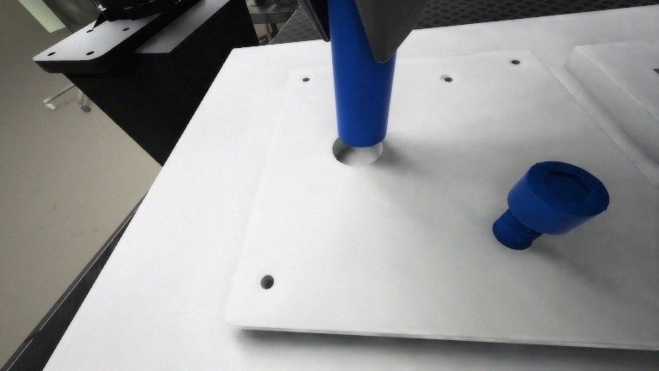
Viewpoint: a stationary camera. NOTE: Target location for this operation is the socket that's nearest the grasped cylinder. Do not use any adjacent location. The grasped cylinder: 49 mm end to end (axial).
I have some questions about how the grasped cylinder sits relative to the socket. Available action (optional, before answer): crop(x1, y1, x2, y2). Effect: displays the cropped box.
crop(250, 20, 470, 240)
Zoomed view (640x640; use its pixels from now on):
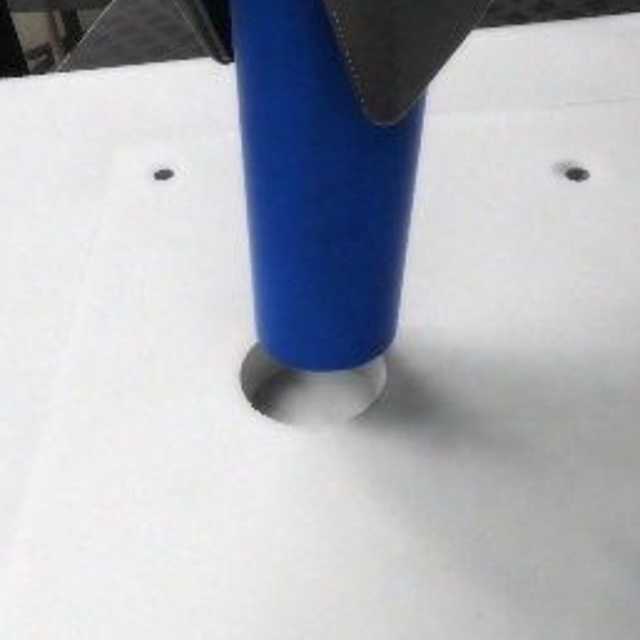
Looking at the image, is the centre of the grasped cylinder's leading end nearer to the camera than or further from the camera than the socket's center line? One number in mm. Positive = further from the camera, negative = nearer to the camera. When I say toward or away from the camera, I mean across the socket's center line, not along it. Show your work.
Leading end at (325, 326), socket at (311, 370)
Gap along the axis ≈ 5.8 mm
Pushed straight in, it lands at (325, 363)
Its miss has a component of 6.7 px further from the camera
Scale that way ≈ 6.06 px/mm
Offset = 6.7 / 6.06 = 1.1 mm
Answer: 1.1
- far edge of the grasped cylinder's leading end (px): (323, 283)
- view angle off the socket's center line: 44 degrees
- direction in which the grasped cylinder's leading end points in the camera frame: [0.09, 0.61, 0.78]
